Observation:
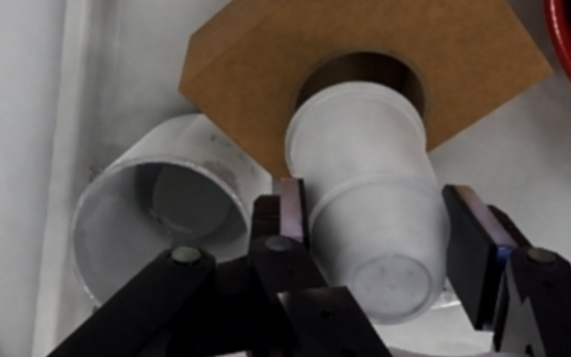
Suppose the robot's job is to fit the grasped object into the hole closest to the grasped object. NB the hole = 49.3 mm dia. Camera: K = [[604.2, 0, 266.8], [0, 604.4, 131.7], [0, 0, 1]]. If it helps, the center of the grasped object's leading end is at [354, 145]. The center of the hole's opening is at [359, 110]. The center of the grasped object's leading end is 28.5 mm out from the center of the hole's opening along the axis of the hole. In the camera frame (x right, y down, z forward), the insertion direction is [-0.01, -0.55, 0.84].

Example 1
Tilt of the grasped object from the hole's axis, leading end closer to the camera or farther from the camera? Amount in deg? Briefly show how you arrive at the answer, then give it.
If it were straight, the grasped object would be seen about 35° from end-on
It's seen about 28° from end-on
Its back end leans 35 - 28 = 7° closer to the camera, so its leading end points farther from the camera
Answer: 7° farther
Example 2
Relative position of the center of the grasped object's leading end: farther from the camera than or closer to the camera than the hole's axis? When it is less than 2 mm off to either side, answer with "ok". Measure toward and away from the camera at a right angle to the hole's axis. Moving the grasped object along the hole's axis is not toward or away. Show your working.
Leading end at [354, 145], hole at [359, 110]
Gap along the axis ≈ 28.5 mm
Pushed straight in, it lands at [344, 102]
Its miss has a component of 11.8 px closer to the camera
Scale that way ≈ 2.25 px/mm
Offset = 11.8 / 2.25 = 5.2 mm
Answer: Closer
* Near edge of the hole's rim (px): [345, 54]
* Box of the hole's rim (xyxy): [295, 51, 424, 163]
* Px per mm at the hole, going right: 2.7
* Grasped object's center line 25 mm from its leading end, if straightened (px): [365, 191]
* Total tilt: 7°
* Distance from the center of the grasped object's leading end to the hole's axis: 7.1 mm
